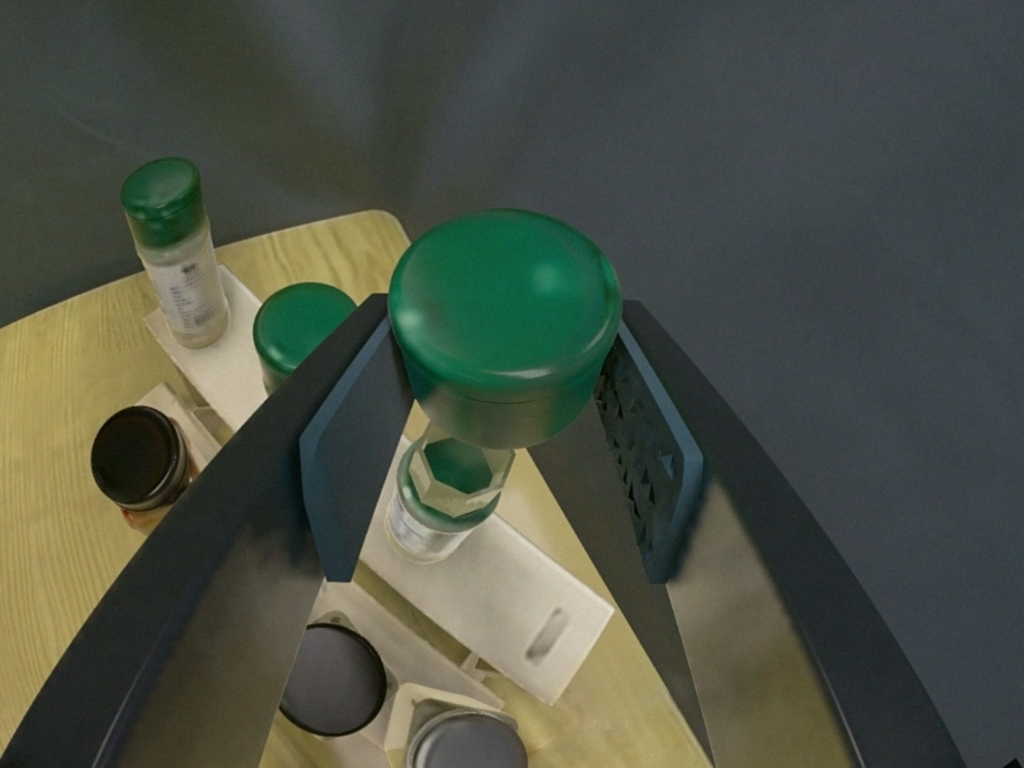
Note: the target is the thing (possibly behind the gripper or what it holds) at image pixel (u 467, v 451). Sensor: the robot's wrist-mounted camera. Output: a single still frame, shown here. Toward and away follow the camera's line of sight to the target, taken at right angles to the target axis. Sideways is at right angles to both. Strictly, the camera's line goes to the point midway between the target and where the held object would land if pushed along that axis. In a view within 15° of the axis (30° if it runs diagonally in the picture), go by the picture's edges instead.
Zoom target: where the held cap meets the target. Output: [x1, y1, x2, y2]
[270, 160, 700, 590]
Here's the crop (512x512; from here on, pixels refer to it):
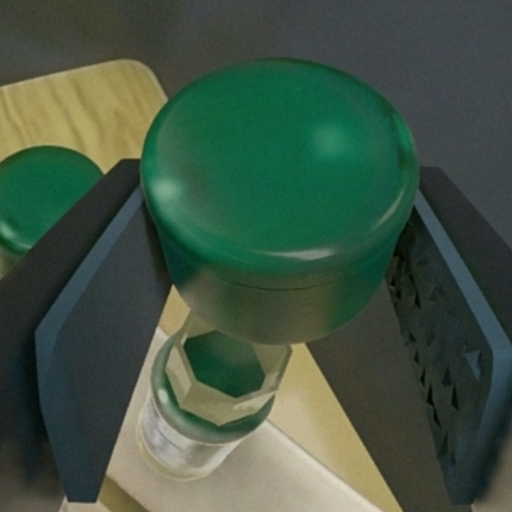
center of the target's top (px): [234, 346]
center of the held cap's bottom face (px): [277, 242]
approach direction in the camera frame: [-0.29, 0.48, 0.82]
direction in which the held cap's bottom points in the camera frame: [-0.03, 0.49, 0.87]
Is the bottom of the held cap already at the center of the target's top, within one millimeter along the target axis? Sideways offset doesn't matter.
no
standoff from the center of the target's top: 54.6 mm
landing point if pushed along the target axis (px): [212, 364]
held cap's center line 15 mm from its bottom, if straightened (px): [308, 184]
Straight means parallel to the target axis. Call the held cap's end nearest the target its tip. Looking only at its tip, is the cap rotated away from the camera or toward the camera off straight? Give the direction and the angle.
Away from the camera, 7°
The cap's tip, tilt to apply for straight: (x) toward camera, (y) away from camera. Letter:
x
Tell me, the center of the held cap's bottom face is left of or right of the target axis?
left
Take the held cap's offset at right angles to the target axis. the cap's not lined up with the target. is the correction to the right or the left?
to the right
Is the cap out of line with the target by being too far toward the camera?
Yes
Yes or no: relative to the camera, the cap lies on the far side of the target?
No
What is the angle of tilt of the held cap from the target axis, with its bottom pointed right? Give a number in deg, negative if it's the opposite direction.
13
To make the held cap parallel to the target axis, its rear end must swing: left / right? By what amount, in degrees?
13° right
